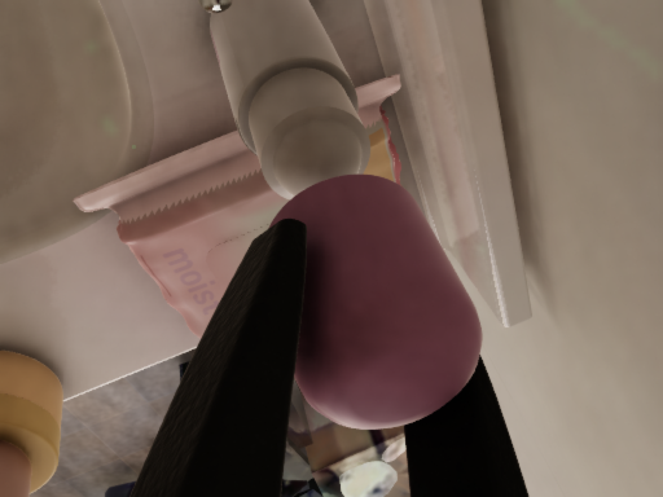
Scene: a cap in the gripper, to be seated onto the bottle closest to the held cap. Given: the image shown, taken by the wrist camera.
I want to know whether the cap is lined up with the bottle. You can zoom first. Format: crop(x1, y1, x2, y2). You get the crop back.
crop(200, 130, 490, 420)
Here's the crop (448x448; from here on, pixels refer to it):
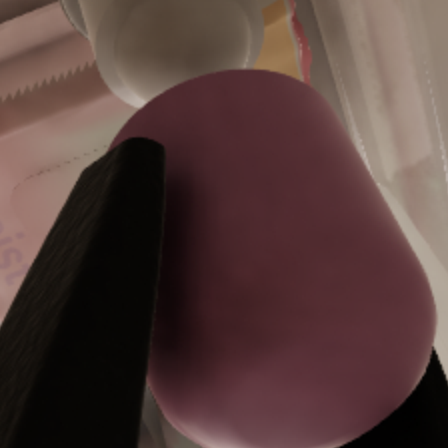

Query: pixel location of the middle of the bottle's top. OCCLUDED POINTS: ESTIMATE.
x=195, y=78

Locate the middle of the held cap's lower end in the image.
x=223, y=174

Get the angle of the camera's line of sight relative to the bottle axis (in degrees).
36.4°

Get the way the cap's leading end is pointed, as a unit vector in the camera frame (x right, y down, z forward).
[-0.24, -0.62, 0.75]

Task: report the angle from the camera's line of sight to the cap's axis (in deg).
41.6°

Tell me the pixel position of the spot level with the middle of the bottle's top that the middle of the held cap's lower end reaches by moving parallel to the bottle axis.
x=181, y=67

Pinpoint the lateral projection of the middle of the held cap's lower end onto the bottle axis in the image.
x=239, y=186

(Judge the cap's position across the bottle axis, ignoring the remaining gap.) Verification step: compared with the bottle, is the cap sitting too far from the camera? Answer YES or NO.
NO

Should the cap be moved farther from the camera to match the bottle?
Yes

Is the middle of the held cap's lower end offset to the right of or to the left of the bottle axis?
Left

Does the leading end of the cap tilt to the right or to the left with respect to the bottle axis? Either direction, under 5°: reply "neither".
neither
